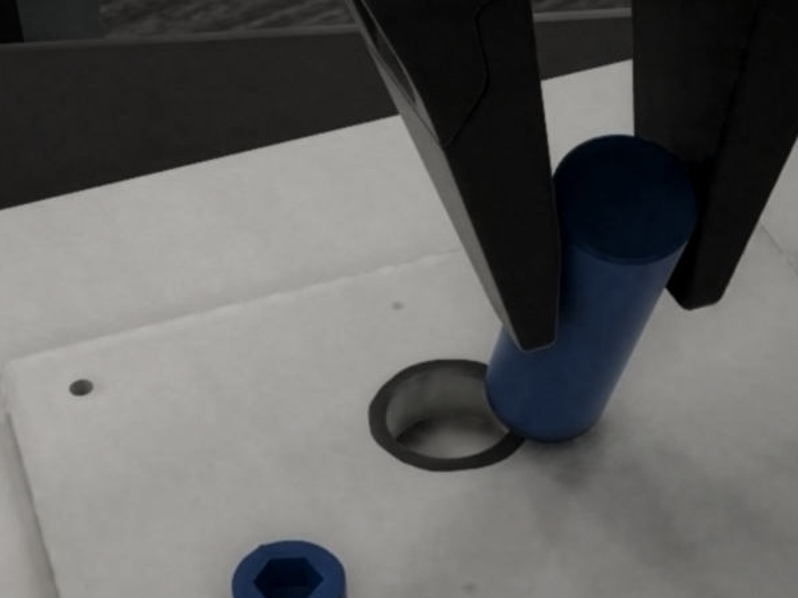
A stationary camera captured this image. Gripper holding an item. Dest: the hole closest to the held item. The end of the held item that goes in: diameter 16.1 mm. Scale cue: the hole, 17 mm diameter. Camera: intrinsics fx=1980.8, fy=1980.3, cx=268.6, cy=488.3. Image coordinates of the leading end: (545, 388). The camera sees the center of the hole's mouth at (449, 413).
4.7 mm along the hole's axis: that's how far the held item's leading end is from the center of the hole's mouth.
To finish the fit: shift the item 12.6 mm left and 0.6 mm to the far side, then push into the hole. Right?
No. Swing the item's rear end 9° left and 24° to the far side, pivoting on its leading end. Then make that move, and guide it straight in.
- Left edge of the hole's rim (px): (385, 414)
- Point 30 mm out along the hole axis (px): (443, 233)
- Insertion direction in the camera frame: [0.09, 0.71, 0.70]
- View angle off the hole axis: 47°
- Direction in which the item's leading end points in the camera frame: [-0.04, 0.36, 0.93]
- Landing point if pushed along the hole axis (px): (545, 414)
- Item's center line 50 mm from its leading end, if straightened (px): (548, 59)
